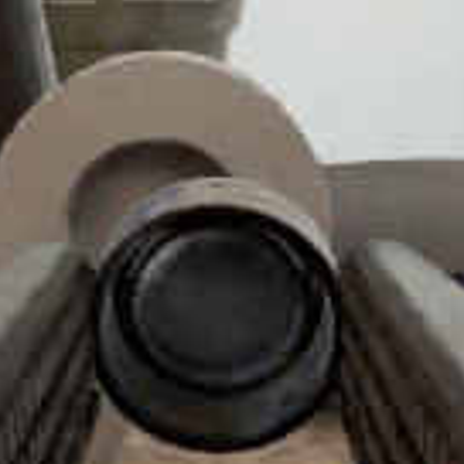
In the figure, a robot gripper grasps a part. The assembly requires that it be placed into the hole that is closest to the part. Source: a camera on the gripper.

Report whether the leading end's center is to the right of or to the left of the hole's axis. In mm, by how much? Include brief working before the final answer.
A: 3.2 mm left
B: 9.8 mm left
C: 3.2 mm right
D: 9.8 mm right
Leading end at (217, 292), hole at (156, 231)
Gap along the axis ≈ 48.8 mm
Pushed straight in, it lands at (216, 214)
Its miss has a component of 60.6 px to the right
Scale that way ≈ 6.19 px/mm
Offset = 60.6 / 6.19 = 9.8 mm
So: D

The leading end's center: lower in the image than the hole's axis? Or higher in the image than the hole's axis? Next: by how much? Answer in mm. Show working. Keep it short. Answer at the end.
Leading end at (217, 292), hole at (156, 231)
Gap along the axis ≈ 48.8 mm
Pushed straight in, it lands at (216, 214)
Its miss has a component of 16.6 px toward the top of the picture
Scale that way ≈ 6.01 px/mm
Offset = 16.6 / 6.01 = 2.8 mm
So: 2.8 mm higher

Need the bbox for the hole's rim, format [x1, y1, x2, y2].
[62, 138, 250, 320]

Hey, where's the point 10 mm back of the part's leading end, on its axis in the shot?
(217, 321)

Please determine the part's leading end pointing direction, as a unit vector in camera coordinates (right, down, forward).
[0.01, -0.48, 0.88]

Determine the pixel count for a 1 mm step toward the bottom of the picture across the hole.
6.0

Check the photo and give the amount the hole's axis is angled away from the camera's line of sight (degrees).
12

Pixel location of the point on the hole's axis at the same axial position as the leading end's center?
(137, 314)
